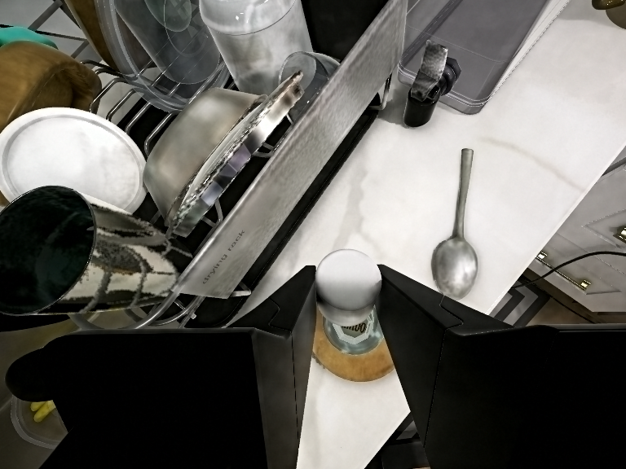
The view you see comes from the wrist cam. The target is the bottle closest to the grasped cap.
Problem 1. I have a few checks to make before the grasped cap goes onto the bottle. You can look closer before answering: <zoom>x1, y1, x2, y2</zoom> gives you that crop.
<zoom>280, 210, 440, 370</zoom>
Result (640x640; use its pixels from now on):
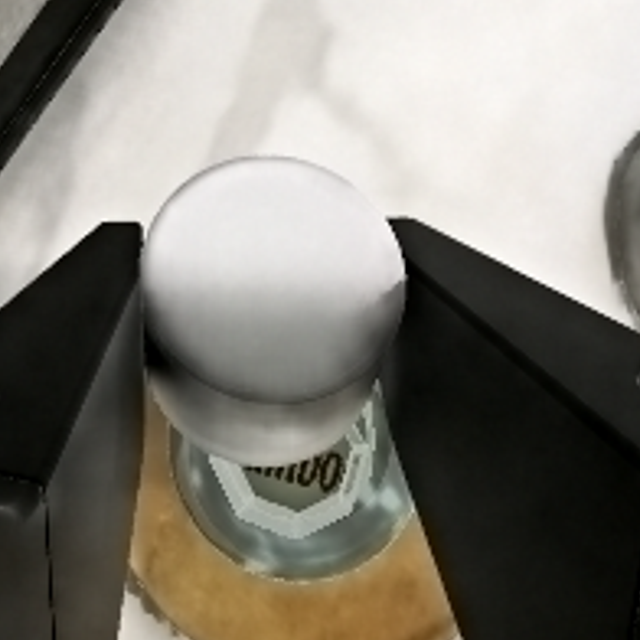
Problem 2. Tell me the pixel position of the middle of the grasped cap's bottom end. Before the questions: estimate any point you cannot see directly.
[258, 350]
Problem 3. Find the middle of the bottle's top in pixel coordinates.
[288, 454]
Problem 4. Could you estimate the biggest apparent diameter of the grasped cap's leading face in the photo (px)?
233
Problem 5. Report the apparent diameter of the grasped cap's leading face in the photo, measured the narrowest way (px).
219
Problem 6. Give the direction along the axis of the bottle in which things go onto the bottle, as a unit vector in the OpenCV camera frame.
[0.17, 0.28, 0.95]
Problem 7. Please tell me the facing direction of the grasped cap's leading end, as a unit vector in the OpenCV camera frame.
[0.05, 0.53, 0.85]
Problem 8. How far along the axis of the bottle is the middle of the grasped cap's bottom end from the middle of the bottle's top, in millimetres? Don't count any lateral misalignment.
Unclear from nearly end-on: roughly 8 to 22 mm. A side view would settle it.
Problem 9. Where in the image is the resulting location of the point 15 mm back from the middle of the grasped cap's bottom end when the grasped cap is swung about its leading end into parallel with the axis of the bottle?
[248, 341]
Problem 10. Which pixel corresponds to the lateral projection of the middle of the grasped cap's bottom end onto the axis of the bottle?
[282, 462]
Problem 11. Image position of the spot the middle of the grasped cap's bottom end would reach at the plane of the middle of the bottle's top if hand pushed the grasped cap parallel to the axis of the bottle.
[267, 359]
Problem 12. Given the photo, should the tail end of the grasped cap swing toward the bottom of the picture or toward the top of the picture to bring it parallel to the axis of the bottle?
Down
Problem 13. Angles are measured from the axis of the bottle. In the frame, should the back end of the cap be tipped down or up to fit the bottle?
down
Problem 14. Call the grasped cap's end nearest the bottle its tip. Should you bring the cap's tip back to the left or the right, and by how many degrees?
The right, 7°
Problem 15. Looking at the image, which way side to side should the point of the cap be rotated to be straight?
Right
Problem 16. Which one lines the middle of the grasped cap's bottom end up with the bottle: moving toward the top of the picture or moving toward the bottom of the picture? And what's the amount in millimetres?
11 mm down
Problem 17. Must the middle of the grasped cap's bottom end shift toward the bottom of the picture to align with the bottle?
Yes
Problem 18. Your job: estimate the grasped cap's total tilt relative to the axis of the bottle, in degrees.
17
